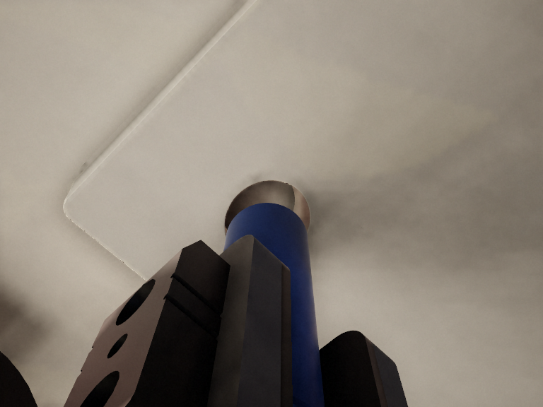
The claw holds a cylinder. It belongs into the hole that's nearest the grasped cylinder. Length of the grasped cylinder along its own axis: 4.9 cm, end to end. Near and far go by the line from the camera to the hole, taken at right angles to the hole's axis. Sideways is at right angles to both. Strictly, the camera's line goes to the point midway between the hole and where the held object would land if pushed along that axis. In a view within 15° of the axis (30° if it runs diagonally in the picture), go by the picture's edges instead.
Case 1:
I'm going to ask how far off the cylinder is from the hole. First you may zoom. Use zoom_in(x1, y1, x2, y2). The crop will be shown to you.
zoom_in(170, 120, 340, 290)
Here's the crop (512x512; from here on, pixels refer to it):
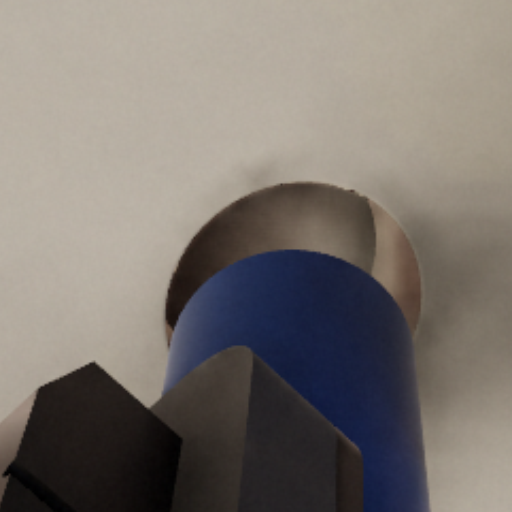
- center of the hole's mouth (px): (294, 308)
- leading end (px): (291, 360)
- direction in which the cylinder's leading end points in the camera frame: [0.00, -0.43, 0.90]
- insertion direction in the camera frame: [-0.15, -0.27, 0.95]
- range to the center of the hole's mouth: 11.8 cm
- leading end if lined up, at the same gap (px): (305, 331)
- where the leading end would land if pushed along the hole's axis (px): (281, 336)
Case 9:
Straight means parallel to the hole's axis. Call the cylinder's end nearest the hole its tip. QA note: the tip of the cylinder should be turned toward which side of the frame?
Left
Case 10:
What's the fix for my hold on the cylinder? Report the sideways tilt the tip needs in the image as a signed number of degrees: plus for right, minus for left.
-11°
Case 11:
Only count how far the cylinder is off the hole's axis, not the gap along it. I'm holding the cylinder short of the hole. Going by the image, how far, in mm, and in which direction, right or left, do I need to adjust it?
1.5 mm, right
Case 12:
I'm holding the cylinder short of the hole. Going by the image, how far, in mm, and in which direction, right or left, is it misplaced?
1.5 mm, left
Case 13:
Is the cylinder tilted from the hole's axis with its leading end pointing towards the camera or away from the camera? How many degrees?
towards, 5°
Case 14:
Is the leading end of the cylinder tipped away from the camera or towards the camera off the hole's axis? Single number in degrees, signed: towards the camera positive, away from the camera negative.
+5
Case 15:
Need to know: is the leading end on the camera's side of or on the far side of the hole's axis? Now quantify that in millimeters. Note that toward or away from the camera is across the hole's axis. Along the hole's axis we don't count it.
far side, 1.4 mm
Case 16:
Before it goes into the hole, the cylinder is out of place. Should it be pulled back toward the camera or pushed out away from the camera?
Pulled back
